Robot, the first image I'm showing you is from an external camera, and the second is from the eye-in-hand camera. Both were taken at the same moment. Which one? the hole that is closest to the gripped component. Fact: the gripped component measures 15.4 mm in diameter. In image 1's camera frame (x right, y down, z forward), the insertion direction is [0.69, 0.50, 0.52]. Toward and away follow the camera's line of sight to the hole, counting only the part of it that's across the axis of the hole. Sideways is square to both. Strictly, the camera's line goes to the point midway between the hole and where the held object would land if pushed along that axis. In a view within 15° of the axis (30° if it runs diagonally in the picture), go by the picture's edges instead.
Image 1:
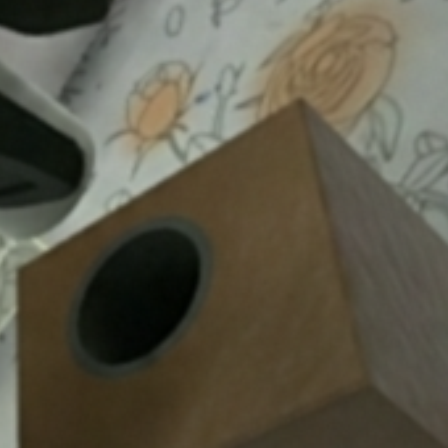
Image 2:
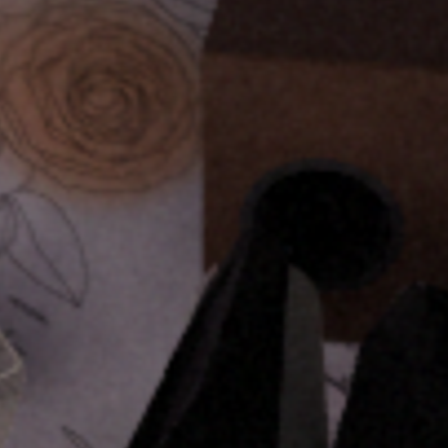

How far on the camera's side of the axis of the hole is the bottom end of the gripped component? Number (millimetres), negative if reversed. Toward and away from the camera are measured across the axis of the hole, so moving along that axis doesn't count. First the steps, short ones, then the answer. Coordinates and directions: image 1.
Image 1: leading end at (45, 180), hole at (137, 295)
Image 2: leading end at (254, 304), hole at (321, 227)
Let g be the gap along the axis, d the offset away from image 1's camera, and s the offset downward in image 1
s ≈ -3.8 mm
In image 1 it looks 15.8 mm out along the axis: 0.78 g + 0.62 d + 0.01 s = 15.8
In image 2 it looks -6.7 mm across the axis (right is positive): -0.8 d + 0.6 s = -6.7
Solving: g = 15.9 mm, d = 5.5 mm
Answer: -5.5

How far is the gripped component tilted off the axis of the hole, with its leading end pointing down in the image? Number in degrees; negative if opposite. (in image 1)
-3

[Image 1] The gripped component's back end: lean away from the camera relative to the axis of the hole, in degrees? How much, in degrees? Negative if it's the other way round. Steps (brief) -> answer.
If it were straight, the gripped component would be seen about 58° from end-on
It's seen about 52° from end-on
Its back end leans 58 - 52 = 6° towards the camera, so its leading end points away from the camera
Answer: -6

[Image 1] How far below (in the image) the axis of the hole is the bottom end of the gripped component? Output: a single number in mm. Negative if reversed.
-3.8
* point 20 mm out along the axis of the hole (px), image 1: (19, 204)
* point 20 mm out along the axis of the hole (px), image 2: (308, 334)
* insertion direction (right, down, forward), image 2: [0.10, -0.40, 0.91]
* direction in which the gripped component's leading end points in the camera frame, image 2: [-0.02, -0.39, 0.92]
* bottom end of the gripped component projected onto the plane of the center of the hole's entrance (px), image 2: (269, 222)
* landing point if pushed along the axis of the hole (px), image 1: (133, 251)

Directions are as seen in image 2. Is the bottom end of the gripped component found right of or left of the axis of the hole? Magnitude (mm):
6.7 mm left
